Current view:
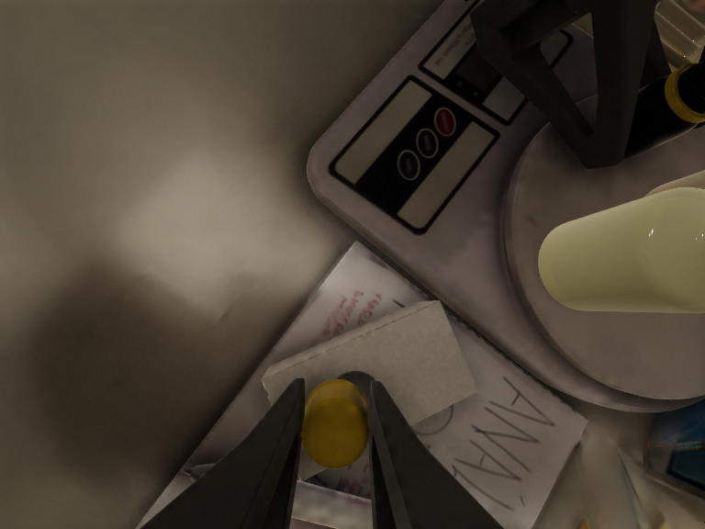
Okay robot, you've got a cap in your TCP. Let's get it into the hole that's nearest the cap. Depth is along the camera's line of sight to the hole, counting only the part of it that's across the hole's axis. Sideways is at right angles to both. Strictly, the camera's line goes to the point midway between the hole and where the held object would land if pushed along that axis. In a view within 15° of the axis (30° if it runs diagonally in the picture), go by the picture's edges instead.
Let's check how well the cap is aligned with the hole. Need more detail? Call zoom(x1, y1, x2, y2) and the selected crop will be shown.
zoom(210, 280, 420, 490)
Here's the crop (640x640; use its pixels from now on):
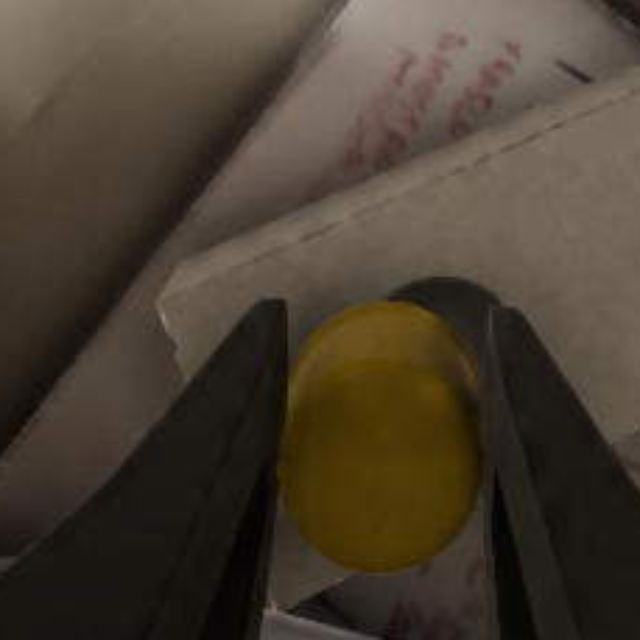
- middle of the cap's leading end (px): [385, 402]
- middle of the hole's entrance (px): [440, 372]
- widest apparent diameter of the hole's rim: 195 px
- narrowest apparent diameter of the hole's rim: 182 px
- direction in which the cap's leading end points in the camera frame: [-0.02, 0.12, 0.99]
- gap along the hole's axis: 13.6 mm
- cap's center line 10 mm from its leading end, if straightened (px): [394, 433]
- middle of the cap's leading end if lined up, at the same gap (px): [457, 405]
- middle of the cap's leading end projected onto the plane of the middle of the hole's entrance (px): [375, 369]
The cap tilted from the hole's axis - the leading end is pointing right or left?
right
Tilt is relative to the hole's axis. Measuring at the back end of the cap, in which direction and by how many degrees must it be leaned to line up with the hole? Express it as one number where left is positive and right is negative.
-6°
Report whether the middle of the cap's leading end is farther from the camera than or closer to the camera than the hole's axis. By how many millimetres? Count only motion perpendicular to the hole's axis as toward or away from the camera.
3.8 mm closer
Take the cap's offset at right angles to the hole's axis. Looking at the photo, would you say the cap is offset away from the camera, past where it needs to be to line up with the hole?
No
